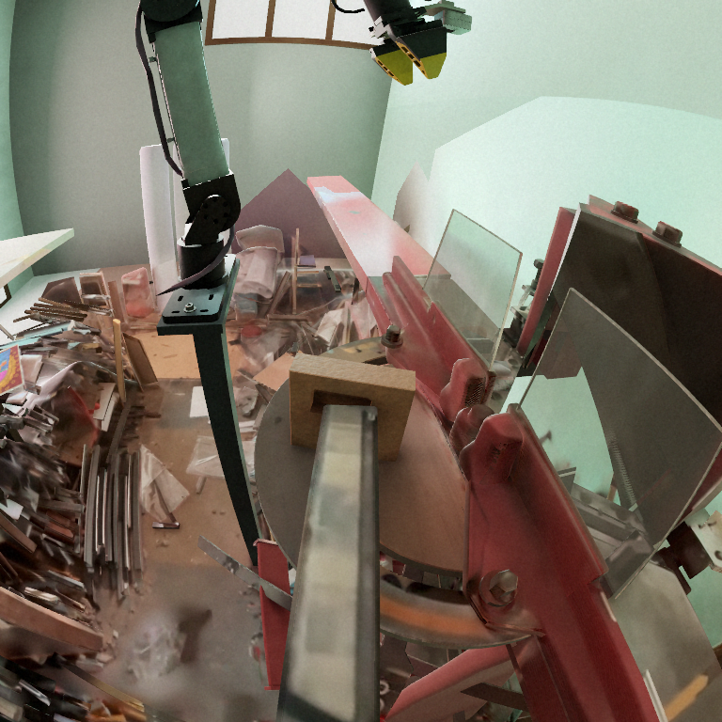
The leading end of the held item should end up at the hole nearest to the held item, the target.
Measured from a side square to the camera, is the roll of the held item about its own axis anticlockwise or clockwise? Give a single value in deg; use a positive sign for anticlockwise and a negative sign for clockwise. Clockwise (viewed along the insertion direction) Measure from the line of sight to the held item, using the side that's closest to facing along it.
-4

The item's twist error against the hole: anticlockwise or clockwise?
The twist error is anticlockwise.

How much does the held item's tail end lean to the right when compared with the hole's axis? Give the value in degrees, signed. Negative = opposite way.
8

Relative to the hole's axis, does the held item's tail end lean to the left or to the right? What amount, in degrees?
8 degrees right

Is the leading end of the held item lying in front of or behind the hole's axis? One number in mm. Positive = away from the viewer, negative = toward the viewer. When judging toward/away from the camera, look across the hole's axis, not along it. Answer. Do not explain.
1.3

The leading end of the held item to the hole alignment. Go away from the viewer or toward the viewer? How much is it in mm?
1.3 mm toward

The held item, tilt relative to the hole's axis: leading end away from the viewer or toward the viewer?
Away

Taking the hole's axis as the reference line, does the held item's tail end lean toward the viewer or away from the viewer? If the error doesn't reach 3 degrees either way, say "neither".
Toward

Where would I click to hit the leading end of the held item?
(349, 414)

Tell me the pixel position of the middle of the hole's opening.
(340, 405)

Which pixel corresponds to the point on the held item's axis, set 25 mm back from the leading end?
(350, 440)

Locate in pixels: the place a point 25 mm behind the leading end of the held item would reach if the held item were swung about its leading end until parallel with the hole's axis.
(344, 442)

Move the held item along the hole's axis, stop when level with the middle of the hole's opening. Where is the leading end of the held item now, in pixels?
(350, 409)
